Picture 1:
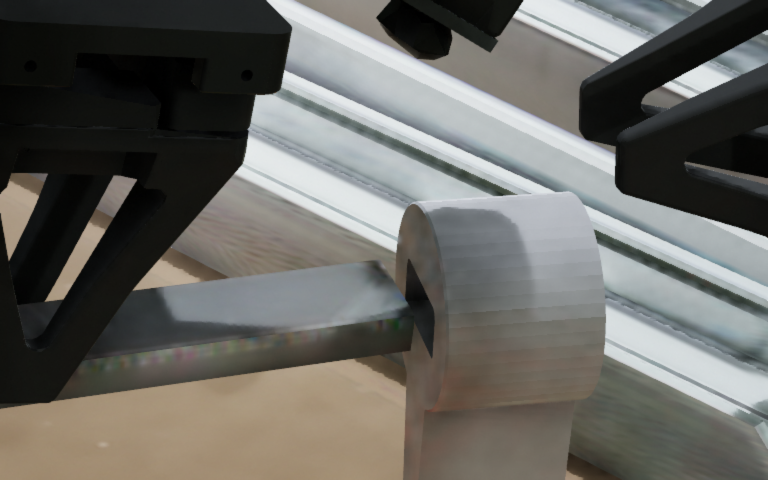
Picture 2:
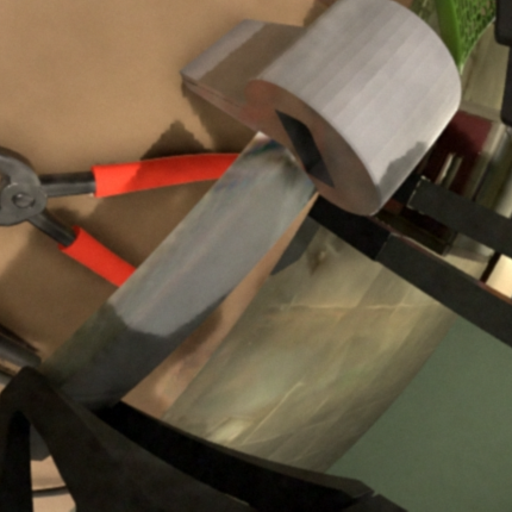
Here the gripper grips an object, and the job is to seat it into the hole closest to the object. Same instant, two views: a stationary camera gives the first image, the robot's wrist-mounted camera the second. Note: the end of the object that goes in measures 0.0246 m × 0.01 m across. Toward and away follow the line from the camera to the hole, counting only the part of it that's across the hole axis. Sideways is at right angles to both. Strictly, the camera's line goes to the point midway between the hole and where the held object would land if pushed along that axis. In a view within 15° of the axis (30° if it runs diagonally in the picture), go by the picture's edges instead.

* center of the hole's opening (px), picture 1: (419, 306)
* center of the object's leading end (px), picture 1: (394, 302)
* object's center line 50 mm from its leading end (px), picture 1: (193, 329)
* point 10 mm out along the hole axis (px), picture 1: (378, 310)
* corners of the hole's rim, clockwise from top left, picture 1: (407, 254), (435, 312), (432, 360), (404, 301)
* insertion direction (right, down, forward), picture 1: [0.97, -0.07, 0.22]
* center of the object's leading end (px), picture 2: (291, 163)
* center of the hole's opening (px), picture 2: (307, 151)
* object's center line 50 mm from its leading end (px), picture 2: (163, 309)
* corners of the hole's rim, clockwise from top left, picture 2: (273, 107), (306, 123), (337, 191), (307, 173)
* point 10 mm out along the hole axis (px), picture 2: (280, 177)
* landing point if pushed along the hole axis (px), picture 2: (306, 148)
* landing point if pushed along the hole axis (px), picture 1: (418, 301)
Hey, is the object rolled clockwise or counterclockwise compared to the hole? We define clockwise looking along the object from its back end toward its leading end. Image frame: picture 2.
clockwise
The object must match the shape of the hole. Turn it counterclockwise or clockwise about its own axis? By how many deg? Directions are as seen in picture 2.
counterclockwise, 5.8 degrees
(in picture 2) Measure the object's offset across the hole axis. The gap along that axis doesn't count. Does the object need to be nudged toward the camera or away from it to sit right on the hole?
Away from it
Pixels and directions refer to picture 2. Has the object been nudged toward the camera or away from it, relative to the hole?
Toward it
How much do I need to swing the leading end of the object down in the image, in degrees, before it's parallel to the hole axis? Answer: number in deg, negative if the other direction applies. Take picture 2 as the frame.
7.6
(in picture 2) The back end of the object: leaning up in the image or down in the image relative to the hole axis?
down
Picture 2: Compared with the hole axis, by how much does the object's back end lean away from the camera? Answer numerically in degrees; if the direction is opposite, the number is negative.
5.4
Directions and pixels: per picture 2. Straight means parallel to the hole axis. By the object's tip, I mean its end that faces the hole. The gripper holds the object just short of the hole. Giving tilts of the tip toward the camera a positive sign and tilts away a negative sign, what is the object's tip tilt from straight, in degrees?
+5.4°
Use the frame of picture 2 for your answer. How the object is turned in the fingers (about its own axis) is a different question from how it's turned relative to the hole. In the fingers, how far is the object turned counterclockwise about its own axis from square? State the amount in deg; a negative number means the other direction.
-9.0
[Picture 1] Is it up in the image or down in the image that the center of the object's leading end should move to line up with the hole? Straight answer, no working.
down
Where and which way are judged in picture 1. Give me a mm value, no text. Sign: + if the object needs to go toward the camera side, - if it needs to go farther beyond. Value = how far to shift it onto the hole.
1.0
